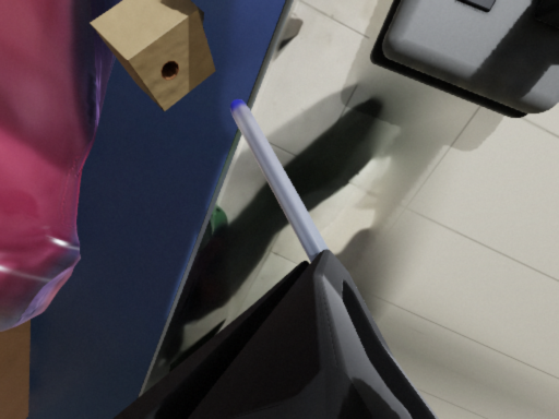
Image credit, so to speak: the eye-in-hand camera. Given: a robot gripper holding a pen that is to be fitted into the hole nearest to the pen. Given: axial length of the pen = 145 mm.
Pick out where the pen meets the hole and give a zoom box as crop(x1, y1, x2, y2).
crop(150, 20, 310, 180)
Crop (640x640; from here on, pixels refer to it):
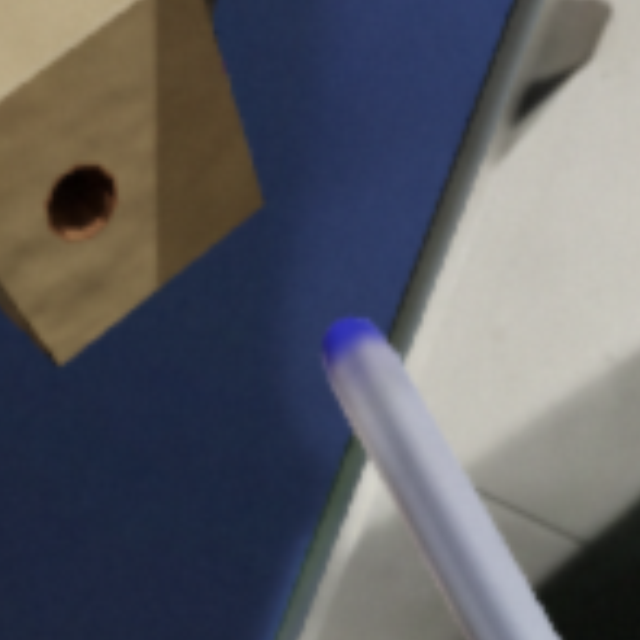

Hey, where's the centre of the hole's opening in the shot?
(82, 203)

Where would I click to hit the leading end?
(344, 334)

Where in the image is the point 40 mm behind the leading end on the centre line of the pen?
(491, 601)

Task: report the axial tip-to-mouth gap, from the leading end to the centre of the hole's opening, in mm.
35.3 mm

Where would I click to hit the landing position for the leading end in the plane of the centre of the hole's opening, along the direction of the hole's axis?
(153, 151)

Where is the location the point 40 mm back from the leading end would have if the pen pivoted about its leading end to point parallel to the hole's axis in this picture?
(576, 557)

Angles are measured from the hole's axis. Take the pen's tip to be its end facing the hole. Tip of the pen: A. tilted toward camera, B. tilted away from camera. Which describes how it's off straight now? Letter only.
B

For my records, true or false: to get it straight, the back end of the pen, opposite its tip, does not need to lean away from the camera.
False

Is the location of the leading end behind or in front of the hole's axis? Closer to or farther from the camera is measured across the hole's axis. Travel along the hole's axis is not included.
behind

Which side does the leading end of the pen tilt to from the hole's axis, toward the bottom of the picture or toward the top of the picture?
up

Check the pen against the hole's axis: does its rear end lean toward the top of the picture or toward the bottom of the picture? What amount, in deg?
down, 15 degrees
